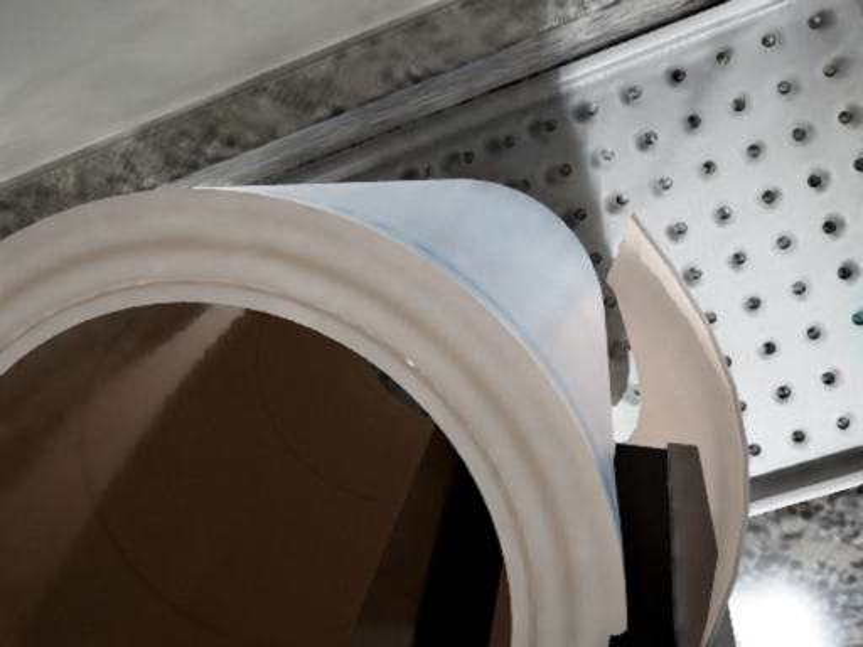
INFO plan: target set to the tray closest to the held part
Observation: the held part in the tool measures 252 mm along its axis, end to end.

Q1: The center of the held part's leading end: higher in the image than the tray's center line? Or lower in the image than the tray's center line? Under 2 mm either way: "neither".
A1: Higher

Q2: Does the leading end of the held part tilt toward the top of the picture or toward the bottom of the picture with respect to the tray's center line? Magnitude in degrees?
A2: Up, 1°

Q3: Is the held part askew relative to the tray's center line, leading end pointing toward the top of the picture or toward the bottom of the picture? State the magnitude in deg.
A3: Up, 1°
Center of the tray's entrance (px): x=464, y=359
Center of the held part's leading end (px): x=461, y=325
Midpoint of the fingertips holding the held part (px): x=558, y=495
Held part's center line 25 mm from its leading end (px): x=451, y=335
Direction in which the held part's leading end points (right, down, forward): [0.16, -0.14, 0.98]

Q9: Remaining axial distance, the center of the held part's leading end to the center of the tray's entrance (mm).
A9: Unclear when looking along the axis: probably 0 to 10 mm. A side view would help.
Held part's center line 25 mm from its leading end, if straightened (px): x=451, y=334
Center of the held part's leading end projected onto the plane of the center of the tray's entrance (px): x=462, y=324
